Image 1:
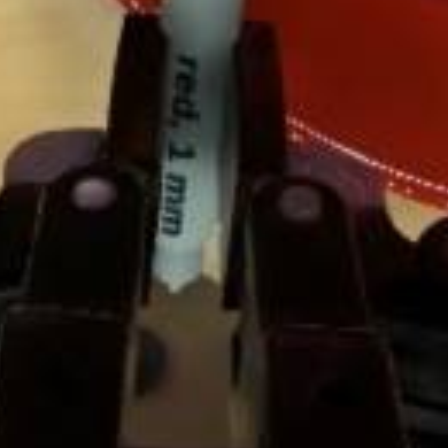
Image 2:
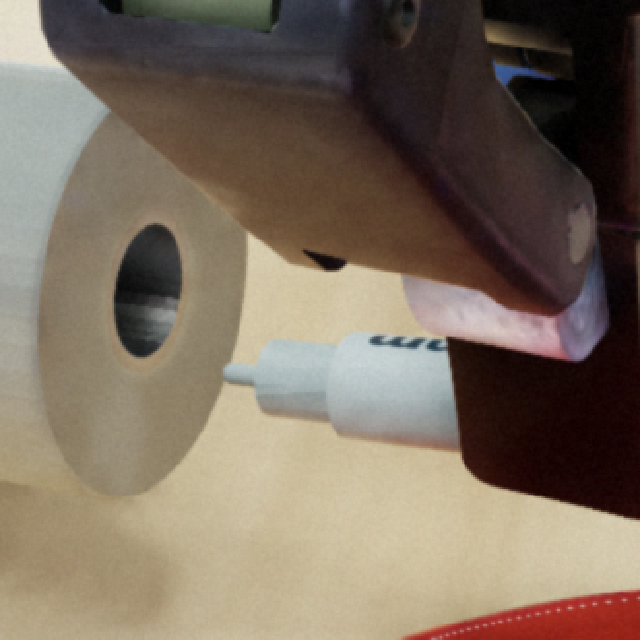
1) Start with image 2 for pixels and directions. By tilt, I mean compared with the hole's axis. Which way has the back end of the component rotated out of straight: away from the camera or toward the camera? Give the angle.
Toward the camera, 4°
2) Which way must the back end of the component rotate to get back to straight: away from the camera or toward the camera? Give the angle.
Away from the camera, 4°
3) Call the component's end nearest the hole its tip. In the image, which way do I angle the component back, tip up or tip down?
Tip up
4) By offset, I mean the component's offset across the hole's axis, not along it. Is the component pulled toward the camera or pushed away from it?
pulled
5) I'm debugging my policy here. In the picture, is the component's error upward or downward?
Downward
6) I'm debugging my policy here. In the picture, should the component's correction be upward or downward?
Upward
